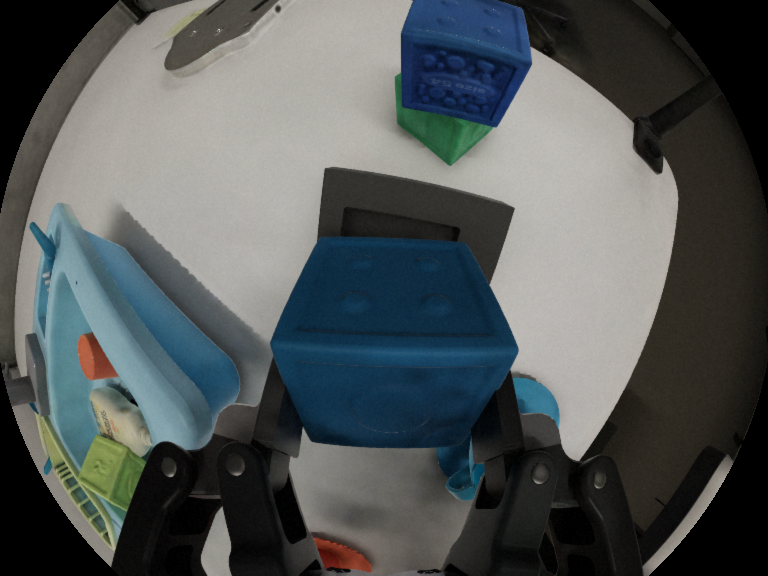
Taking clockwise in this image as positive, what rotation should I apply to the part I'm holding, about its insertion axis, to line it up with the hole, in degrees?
+8°
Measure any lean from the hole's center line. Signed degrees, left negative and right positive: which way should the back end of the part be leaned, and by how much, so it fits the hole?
-2°
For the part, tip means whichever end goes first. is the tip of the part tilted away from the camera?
no
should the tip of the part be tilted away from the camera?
yes
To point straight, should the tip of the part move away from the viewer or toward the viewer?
away
